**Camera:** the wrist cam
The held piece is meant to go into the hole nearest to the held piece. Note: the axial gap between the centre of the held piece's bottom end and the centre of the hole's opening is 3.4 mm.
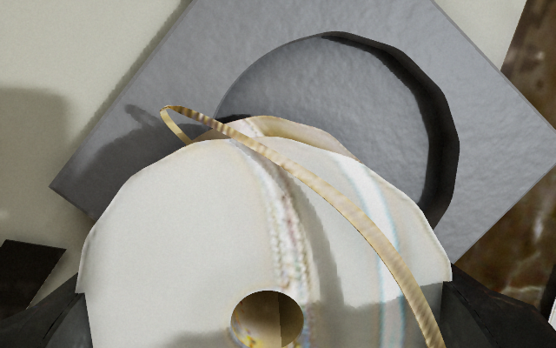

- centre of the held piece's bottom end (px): (267, 238)
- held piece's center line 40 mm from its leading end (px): (269, 313)
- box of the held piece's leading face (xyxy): [143, 115, 386, 344]

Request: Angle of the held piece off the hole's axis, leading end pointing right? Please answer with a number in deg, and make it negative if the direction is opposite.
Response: 0
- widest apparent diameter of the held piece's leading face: 244 px
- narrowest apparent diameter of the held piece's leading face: 226 px
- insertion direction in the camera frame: [-0.05, -0.23, 0.97]
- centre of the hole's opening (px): (333, 168)
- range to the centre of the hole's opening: 12.0 cm
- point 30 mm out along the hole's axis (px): (357, 196)

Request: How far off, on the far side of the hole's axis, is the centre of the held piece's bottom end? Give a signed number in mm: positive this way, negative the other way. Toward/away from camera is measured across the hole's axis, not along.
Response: 14
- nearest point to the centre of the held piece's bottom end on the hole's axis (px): (335, 170)
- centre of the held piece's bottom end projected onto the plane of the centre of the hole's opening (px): (266, 234)
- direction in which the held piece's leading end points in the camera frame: [-0.04, -0.23, 0.97]
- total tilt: 0°
